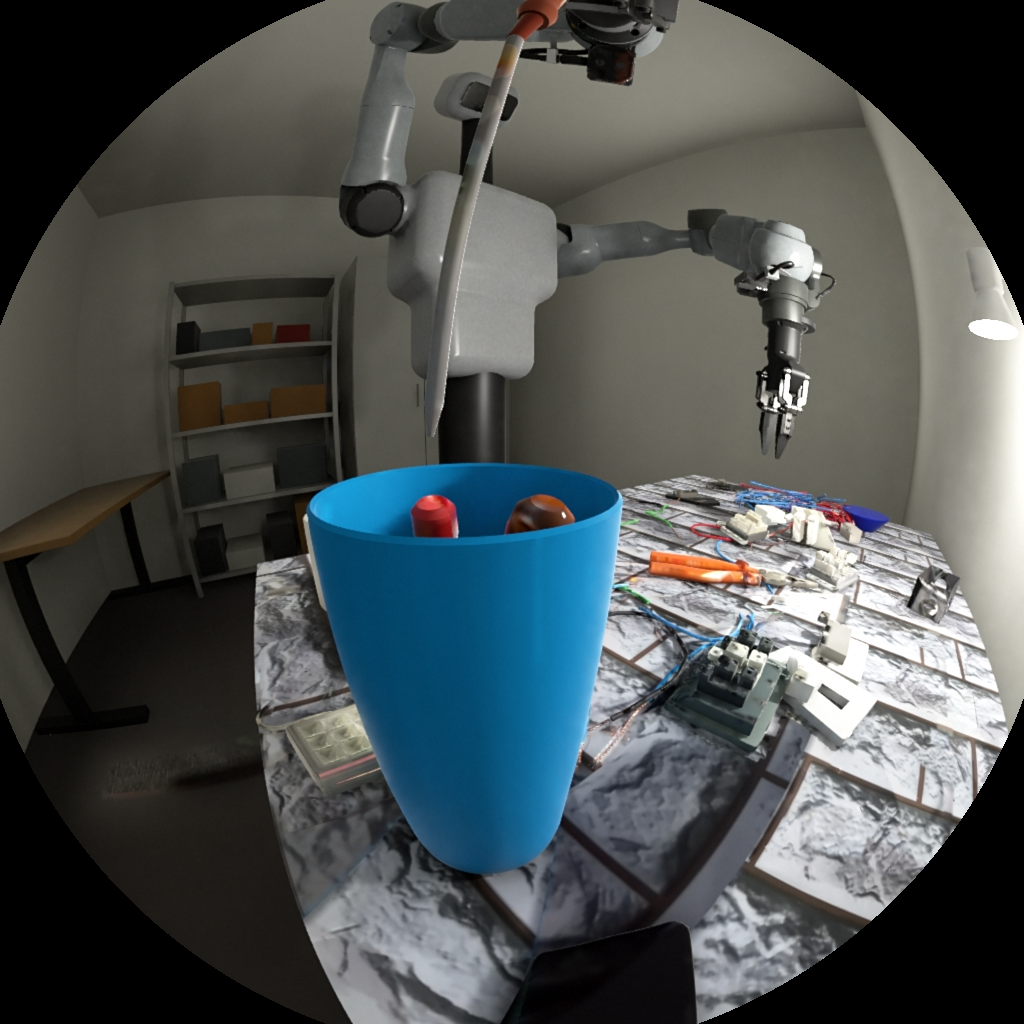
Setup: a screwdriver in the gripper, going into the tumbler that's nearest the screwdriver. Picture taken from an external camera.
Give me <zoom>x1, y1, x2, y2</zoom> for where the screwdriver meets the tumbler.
<zoom>220, 100, 790, 670</zoom>
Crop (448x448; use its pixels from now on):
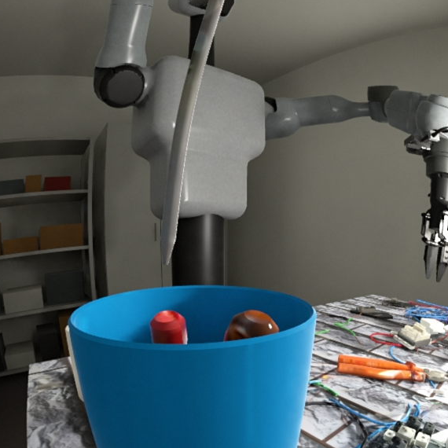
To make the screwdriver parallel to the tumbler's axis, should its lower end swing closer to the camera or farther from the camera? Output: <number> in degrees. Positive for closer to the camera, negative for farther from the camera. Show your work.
If it were straight, the screwdriver would be seen about 86° from end-on
It's seen about 78° from end-on
Its tail end leans 86 - 78 = 8° closer to the camera, so its lower end points farther from the camera
Answer: 8
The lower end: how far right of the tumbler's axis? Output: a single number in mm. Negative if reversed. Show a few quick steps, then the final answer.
Lower end at (165,264), tumbler at (191,304)
Gap along the axis ≈ 14.0 mm
Pushed straight in, it lands at (166,304)
Its miss has a component of 24.9 px left
Scale that way ≈ 2.9 px/mm
Offset = 24.9 / 2.9 = 8.6 mm
Answer: -8.6
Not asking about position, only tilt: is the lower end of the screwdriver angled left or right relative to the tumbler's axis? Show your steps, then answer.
Lower end at (165,264)
50 mm back along its center line: (197,119)
If it were straight, that would be at (166,123)
The difference has a component of 30.8 px right
At about 3.03 px/mm, that's 30.8 / 3.03 = 10.2 mm
Its tail end leans asin(10.2 / 50) = 12° that way, so its lower end points left
Answer: left
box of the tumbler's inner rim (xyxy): [75, 286, 309, 344]
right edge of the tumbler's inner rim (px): (300,301)
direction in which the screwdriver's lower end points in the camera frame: [-0.23, 0.90, 0.36]
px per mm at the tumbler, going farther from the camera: 0.6
